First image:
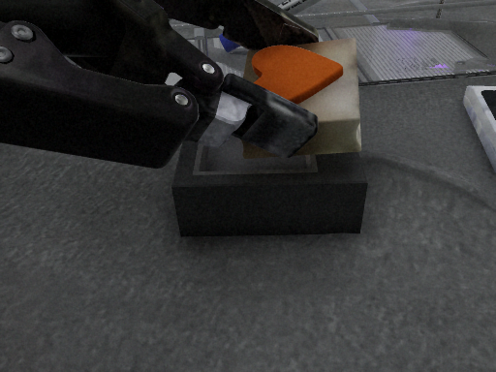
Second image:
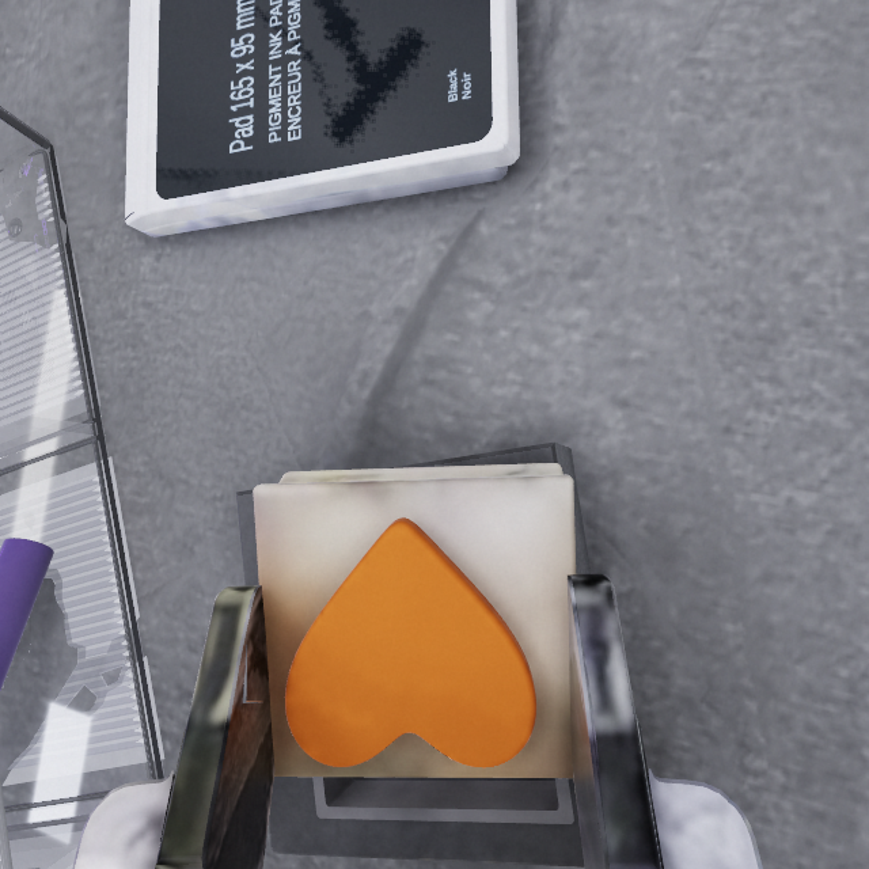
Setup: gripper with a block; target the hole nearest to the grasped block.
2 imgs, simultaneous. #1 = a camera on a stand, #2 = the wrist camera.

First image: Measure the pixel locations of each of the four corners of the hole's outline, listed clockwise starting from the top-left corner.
(208, 113), (302, 110), (311, 168), (198, 171)
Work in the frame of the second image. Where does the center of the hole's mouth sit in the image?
(420, 686)
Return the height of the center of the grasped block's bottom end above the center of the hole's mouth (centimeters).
1.94 cm
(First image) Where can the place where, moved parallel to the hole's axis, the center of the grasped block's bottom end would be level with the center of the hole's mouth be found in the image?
(301, 150)
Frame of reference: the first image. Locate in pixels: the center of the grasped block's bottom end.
(303, 113)
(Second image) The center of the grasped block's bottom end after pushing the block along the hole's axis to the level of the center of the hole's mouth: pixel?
(456, 579)
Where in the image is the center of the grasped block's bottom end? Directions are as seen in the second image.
(426, 595)
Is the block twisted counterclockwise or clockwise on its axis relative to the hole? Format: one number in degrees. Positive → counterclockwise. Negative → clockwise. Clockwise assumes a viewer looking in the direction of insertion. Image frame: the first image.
-7.2
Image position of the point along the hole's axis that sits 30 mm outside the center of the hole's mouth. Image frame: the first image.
(253, 81)
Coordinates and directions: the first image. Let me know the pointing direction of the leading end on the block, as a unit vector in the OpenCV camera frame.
[0.22, 0.61, 0.76]
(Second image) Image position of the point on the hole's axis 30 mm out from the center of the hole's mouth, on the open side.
(361, 739)
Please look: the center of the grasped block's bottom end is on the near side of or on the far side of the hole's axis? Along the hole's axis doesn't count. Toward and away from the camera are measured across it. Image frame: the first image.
Near side
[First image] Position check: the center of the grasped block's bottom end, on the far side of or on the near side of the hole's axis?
Near side
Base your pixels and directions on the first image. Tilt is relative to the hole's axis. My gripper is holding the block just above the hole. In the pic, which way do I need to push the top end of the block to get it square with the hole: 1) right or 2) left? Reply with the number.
1
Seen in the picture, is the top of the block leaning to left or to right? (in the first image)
left
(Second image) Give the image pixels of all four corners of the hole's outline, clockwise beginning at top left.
(301, 580), (522, 557), (559, 810), (326, 806)
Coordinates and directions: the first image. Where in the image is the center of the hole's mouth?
(255, 138)
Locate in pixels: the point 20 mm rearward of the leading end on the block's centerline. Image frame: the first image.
(296, 77)
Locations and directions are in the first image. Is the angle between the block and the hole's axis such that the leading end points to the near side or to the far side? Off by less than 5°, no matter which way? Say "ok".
Far side
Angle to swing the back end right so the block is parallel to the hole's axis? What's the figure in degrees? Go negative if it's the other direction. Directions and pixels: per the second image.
-13.9
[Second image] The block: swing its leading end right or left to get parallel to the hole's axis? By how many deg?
Right, 13.9°
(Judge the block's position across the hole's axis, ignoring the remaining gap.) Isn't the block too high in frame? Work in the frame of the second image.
Yes
